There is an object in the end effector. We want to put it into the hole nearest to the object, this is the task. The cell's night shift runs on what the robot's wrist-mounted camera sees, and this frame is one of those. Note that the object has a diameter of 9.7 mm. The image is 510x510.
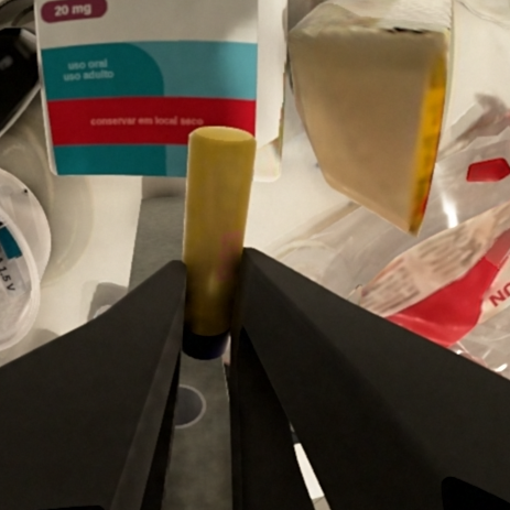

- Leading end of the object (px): [202, 349]
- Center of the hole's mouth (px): [176, 405]
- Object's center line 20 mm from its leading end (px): [211, 262]
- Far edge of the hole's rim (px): [176, 386]
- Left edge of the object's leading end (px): [179, 349]
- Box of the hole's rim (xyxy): [151, 386, 202, 425]
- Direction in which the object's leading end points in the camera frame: [-0.05, 0.80, 0.60]
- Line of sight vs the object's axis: 46.2°
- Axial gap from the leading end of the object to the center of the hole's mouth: 18.2 mm
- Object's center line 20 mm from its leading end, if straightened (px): [200, 260]
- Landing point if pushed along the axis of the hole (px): [203, 408]
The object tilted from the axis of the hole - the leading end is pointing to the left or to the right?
Left
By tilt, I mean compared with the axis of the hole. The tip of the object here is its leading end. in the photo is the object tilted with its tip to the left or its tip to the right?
left
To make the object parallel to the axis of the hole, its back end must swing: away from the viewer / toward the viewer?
Away
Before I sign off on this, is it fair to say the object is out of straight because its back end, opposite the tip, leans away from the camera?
No
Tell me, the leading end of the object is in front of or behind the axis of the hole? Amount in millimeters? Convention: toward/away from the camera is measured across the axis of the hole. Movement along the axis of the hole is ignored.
1.4 mm in front
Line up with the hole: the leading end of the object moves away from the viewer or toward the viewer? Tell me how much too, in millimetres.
1.4 mm away
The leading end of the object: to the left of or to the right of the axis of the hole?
Right
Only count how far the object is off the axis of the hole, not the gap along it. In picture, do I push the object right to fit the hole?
No
